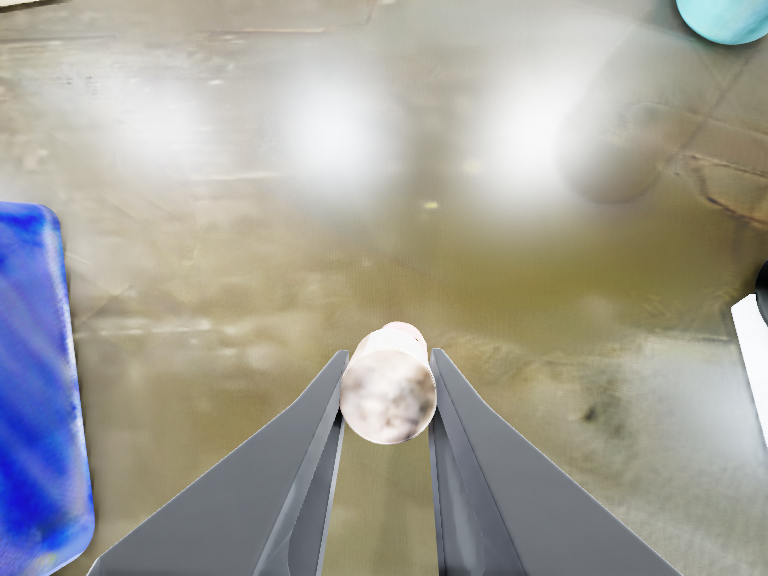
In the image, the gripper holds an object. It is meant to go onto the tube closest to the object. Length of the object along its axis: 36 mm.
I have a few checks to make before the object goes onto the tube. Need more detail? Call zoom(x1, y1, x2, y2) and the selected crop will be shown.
zoom(310, 310, 450, 450)
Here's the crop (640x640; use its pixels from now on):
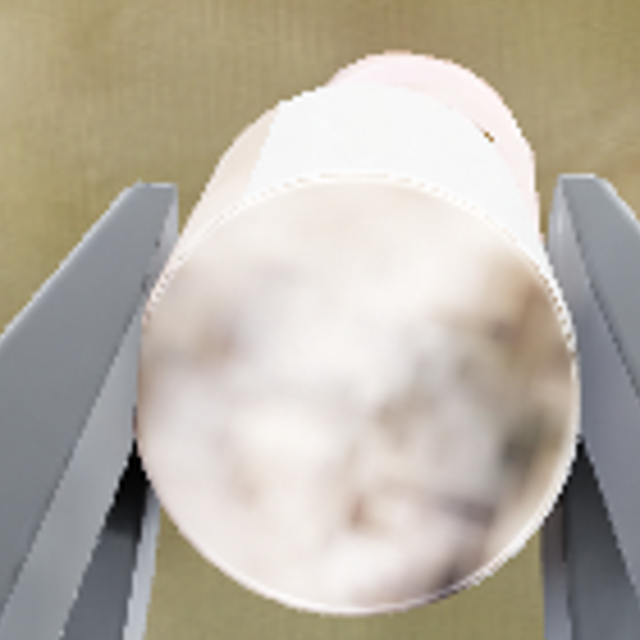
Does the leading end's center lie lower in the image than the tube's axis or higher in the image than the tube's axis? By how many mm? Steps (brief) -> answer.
Leading end at (363, 247), tube at (423, 204)
Gap along the axis ≈ 12.5 mm
Pushed straight on, it lands at (361, 229)
Its miss has a component of 24.9 px toward the bottom of the picture
Scale that way ≈ 11.83 px/mm
Offset = 24.9 / 11.83 = 2.1 mm
Answer: 2.1 mm lower
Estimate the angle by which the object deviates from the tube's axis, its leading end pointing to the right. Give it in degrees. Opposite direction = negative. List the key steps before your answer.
Leading end at (363, 247)
30 mm back along its center line: (356, 365)
If it were straight, that would be at (368, 307)
The difference has a component of 11.1 px to the left
At about 16.58 px/mm, that's 11.1 / 16.58 = 0.7 mm
Its tail end leans asin(0.7 / 30) = 1° that way, so its leading end points to the right
Answer: 1
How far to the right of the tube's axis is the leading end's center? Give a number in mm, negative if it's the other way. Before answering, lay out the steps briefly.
Leading end at (363, 247), tube at (423, 204)
Gap along the axis ≈ 12.5 mm
Pushed straight on, it lands at (361, 229)
Its miss has a component of 61.9 px to the left
Scale that way ≈ 11.69 px/mm
Offset = 61.9 / 11.69 = 5.3 mm
Answer: -5.3
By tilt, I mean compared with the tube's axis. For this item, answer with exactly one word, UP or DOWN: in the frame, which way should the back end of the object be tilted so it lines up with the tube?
UP
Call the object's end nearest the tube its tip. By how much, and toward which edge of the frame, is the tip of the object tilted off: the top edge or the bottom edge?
7° toward the top edge
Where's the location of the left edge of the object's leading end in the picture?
(197, 246)
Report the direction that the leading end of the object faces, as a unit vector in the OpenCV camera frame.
[0.03, -0.03, 1.00]
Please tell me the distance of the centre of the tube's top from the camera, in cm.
14.6 cm
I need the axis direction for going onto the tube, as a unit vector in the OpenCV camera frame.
[0.01, 0.09, 1.00]
